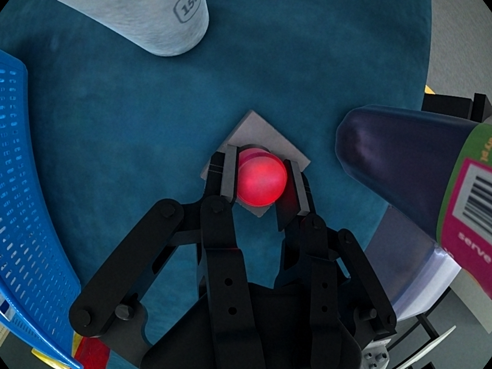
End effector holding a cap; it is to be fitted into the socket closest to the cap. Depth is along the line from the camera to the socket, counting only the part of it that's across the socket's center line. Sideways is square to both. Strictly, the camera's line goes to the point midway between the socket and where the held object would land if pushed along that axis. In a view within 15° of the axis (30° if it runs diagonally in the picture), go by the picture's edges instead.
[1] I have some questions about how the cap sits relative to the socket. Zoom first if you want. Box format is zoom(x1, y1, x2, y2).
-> zoom(200, 140, 300, 240)
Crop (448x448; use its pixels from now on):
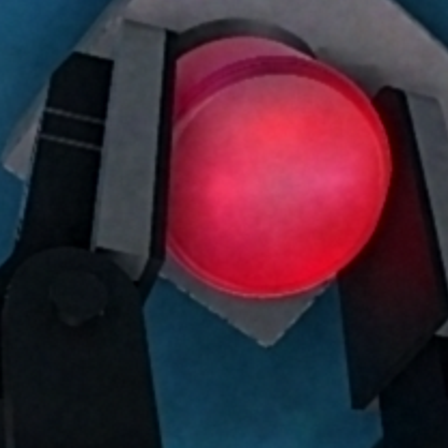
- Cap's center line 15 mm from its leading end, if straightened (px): (257, 184)
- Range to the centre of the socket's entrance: 13.5 cm
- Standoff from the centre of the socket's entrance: 10 mm
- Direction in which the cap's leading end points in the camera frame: [-0.17, -0.29, 0.94]
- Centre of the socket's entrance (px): (234, 125)
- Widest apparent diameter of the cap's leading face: 218 px
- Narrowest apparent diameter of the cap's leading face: 206 px
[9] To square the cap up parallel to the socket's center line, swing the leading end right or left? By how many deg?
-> Right, 6 degrees
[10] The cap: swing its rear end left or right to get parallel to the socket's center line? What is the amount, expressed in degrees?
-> Left, 6 degrees
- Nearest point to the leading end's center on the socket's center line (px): (242, 145)
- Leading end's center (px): (241, 145)
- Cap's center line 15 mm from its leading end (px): (268, 174)
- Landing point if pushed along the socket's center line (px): (233, 124)
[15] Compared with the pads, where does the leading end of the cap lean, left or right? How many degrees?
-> Left, 1 degree
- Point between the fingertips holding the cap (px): (261, 141)
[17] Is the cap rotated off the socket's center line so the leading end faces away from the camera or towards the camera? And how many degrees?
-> Away, 3 degrees
